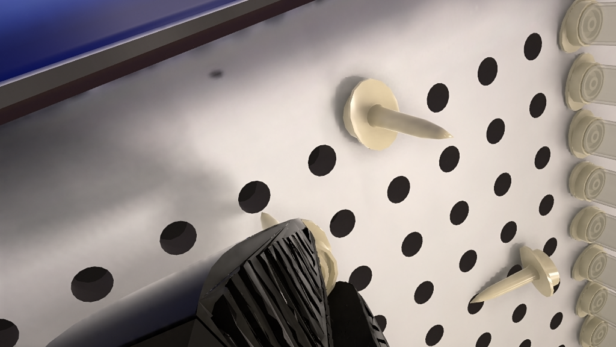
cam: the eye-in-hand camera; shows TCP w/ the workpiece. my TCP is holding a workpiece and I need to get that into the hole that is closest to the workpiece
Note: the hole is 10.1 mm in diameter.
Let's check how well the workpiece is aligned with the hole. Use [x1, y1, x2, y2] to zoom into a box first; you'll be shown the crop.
[200, 160, 300, 260]
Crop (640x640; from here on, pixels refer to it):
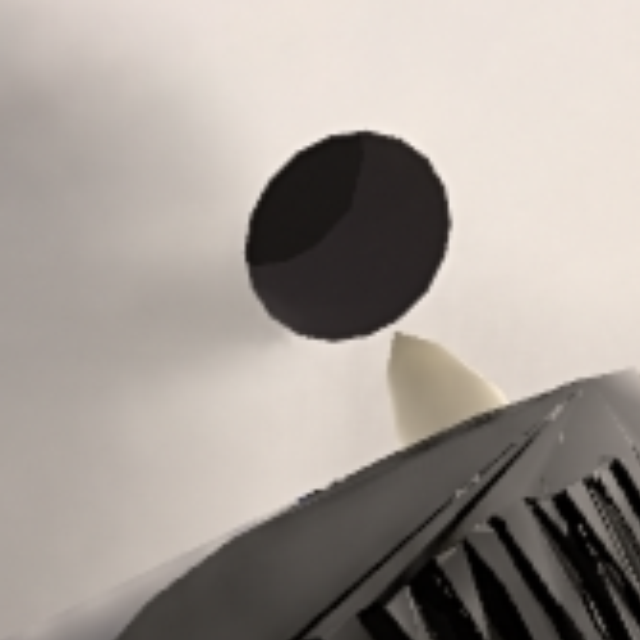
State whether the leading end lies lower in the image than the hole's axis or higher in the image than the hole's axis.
Lower
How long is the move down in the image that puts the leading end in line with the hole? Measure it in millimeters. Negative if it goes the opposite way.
-3.4
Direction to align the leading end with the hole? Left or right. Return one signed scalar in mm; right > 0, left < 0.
-0.5
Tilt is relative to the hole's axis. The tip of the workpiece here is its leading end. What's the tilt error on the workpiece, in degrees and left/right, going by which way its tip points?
9° right
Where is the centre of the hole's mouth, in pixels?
[349, 237]
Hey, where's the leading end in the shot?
[394, 330]
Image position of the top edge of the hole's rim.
[345, 131]
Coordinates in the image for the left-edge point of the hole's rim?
[244, 255]
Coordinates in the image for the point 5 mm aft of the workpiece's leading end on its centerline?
[420, 374]
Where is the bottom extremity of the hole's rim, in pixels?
[353, 340]
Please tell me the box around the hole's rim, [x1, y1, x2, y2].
[245, 131, 450, 341]
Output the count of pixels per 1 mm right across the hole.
20.4
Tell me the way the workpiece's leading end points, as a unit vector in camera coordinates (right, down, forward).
[-0.32, -0.31, 0.90]
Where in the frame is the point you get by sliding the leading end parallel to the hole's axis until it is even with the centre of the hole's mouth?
[362, 303]
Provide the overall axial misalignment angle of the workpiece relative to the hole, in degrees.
9°
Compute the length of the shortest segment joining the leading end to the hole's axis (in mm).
3.4 mm
